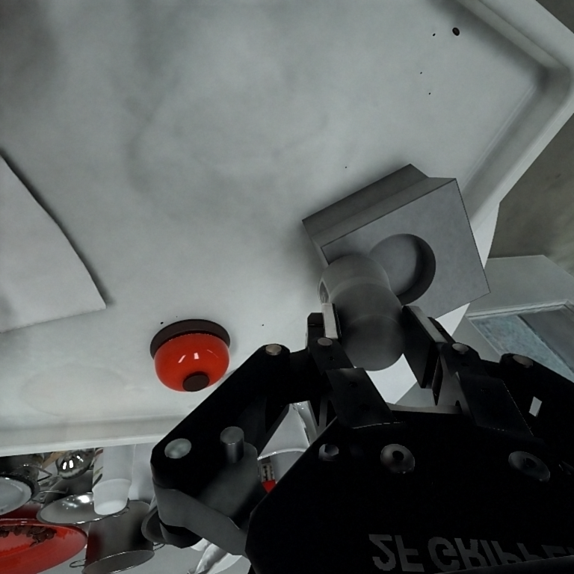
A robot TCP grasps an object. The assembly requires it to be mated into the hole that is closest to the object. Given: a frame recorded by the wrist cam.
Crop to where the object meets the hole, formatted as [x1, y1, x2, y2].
[210, 90, 530, 410]
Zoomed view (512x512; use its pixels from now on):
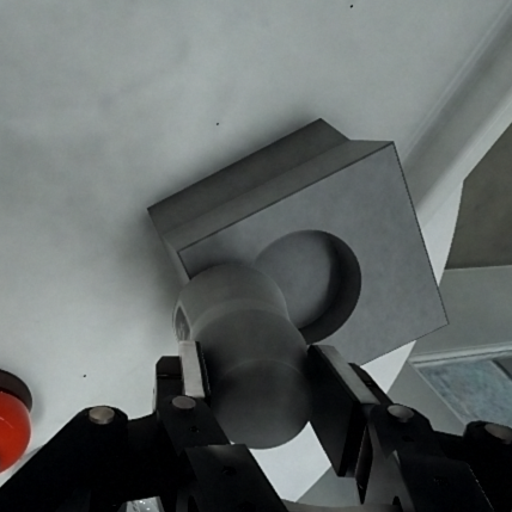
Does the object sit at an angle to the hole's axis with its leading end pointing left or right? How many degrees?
7 degrees right
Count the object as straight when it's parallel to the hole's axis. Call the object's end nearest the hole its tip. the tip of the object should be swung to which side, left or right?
left
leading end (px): (229, 318)
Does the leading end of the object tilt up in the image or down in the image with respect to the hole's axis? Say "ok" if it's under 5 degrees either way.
ok
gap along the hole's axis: 5 mm
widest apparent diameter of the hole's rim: 125 px
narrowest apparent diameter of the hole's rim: 109 px
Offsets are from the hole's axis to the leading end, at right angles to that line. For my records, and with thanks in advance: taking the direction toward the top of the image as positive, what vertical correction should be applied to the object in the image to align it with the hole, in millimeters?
+10 mm
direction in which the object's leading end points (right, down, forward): [0.05, -0.35, 0.93]
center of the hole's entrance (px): (302, 290)
